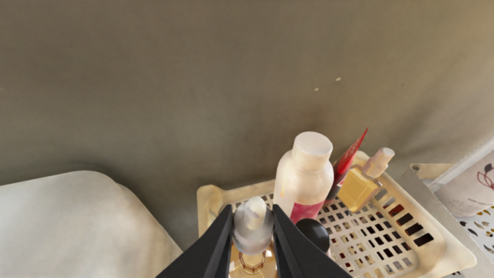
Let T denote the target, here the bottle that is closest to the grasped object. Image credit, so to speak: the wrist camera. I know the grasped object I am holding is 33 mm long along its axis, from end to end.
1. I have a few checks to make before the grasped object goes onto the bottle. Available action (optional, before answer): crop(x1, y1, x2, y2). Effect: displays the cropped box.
crop(190, 178, 290, 278)
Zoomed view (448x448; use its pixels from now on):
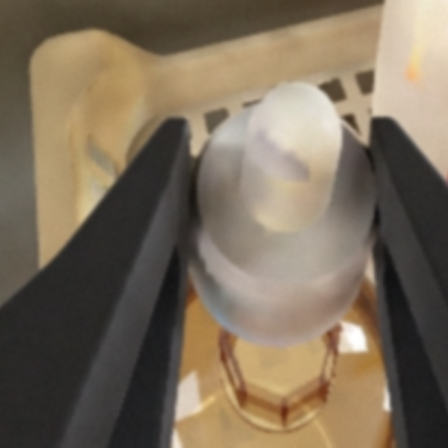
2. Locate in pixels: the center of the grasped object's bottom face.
(277, 242)
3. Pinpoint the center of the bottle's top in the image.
(278, 332)
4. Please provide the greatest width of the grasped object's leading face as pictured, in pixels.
194 px
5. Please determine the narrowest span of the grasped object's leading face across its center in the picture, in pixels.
179 px
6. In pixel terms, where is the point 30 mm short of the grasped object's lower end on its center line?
(277, 138)
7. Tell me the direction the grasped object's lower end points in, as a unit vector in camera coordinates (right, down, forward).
[0.02, 0.74, 0.67]
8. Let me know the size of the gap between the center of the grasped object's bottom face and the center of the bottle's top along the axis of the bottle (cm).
3.22 cm
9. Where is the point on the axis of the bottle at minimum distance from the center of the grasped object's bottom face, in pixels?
(278, 256)
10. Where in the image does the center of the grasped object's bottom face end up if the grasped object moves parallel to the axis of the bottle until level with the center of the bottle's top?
(277, 320)
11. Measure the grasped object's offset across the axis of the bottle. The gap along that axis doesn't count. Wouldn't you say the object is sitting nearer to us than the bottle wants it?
No
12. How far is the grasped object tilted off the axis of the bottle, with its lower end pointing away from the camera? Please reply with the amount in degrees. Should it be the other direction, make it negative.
1
